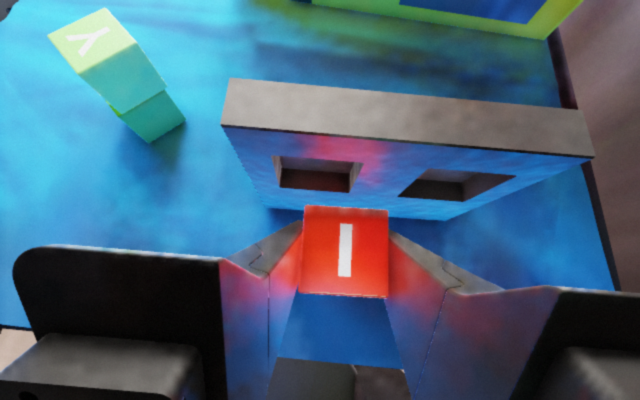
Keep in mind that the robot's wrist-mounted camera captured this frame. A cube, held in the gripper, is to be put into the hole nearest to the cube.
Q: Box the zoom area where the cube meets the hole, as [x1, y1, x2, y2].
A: [210, 40, 490, 320]
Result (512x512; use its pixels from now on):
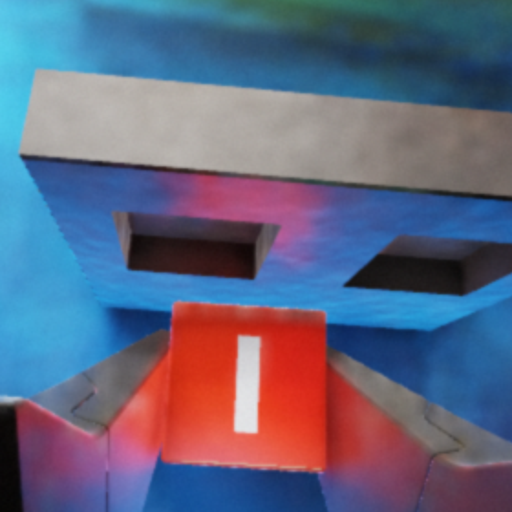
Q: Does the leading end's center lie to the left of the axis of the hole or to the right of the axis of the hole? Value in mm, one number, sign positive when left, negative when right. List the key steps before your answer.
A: Leading end at x=242, y=318, hole at x=193, y=250
Gap along the axis ≈ 15.5 mm
Pushed straight in, it lands at x=244, y=253
Its miss has a component of 50.9 px right
Scale that way ≈ 4.28 px/mm
Offset = 50.9 / 4.28 = 11.9 mm
Final answer: -11.9
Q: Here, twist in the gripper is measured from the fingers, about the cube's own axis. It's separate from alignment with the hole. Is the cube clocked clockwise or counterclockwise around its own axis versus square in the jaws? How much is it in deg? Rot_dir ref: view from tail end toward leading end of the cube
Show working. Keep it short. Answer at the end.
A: Across its leading end, its midline runs from x=175, y=313 to x=308, y=322
Square in the fingers, that would run from x=175, y=313 to x=308, y=322
So it's rolled about 0°
Final answer: 0 degrees
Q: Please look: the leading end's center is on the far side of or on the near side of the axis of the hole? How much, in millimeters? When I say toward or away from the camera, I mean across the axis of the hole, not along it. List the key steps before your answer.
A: Leading end at x=242, y=318, hole at x=193, y=250
Gap along the axis ≈ 15.5 mm
Pushed straight in, it lands at x=244, y=253
Its miss has a component of 0.6 px to the far side
Scale that way ≈ 1.65 px/mm
Offset = 0.6 / 1.65 = 0.4 mm
Final answer: 0.4 mm to the far side
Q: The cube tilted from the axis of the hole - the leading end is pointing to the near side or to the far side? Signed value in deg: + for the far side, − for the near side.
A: -4
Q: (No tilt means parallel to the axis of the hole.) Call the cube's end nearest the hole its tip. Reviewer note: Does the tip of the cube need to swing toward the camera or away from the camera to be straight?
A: The tip needs to swing 4° away from the camera.
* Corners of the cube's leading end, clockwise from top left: x=172, y=299, x=327, y=309, x=294, y=331, x=177, y=324
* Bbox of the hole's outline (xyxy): [110, 210, 282, 280]
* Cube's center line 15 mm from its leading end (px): x=239, y=386
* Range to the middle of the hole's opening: 11.0 cm
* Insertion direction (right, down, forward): [0.06, -0.95, 0.30]
